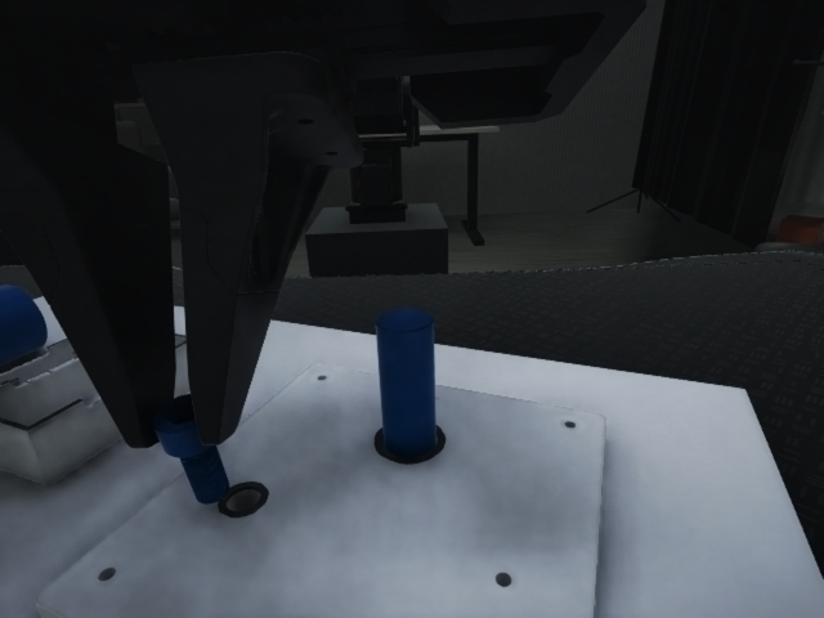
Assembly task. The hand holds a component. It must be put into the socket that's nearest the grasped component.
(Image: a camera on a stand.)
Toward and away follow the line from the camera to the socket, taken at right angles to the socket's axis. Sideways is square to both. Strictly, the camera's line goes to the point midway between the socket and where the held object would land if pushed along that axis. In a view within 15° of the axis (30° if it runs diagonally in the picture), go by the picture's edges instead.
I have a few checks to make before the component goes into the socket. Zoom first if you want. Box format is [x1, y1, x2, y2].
[90, 360, 280, 550]
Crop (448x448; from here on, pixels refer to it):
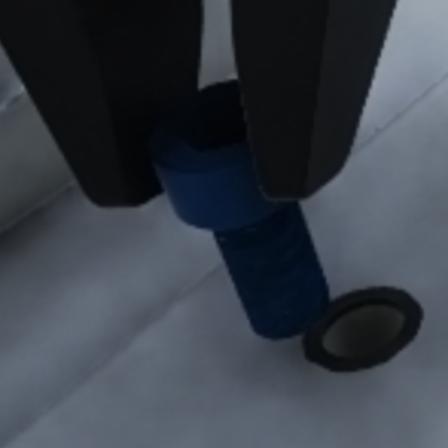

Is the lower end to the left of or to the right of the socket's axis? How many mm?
left, 6.6 mm

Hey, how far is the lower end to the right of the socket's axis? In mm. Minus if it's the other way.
-6.6

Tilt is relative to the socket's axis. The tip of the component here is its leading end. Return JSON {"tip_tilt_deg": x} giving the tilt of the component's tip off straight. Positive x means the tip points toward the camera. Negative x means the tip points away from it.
{"tip_tilt_deg": -10}

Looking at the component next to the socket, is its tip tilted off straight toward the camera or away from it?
Its tip is tilted off away from the camera.

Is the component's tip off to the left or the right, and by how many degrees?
The right, 4°

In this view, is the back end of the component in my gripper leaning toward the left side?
Yes
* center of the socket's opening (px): (363, 327)
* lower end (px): (291, 309)
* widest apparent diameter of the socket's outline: 86 px
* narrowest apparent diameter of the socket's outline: 52 px
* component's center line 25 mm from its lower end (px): (229, 145)
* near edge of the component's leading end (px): (298, 339)
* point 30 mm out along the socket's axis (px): (313, 96)
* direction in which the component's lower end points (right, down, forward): [0.02, 0.84, 0.54]
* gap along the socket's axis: 4.3 mm
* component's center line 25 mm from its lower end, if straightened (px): (244, 114)
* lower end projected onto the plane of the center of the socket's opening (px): (299, 340)
